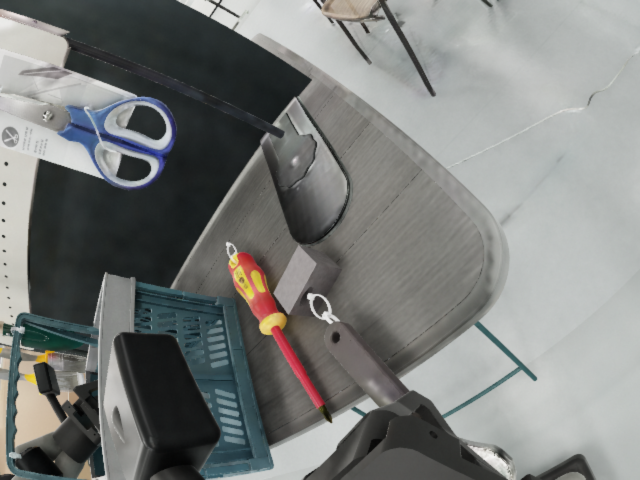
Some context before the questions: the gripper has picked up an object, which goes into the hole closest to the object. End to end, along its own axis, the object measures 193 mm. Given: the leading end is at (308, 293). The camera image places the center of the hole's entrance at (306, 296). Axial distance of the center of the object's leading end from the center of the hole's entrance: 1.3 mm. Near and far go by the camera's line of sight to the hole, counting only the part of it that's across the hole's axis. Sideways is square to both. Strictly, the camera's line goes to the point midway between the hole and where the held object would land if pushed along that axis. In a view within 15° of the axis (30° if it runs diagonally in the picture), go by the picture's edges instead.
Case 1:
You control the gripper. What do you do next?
Shift the object 3 mm left and 2 mm to the far side. Then push it straight in.
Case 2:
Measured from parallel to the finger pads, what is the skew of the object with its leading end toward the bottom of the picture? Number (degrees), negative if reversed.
2
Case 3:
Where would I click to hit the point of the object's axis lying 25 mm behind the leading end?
(326, 313)
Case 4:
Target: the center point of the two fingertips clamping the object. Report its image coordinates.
(409, 409)
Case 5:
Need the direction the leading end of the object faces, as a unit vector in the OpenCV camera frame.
[-0.51, -0.44, 0.74]
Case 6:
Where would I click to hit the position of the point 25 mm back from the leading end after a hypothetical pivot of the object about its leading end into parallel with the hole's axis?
(326, 314)
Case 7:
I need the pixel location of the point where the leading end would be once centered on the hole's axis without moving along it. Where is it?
(307, 297)
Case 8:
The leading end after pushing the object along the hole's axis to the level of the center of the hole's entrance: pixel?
(308, 293)
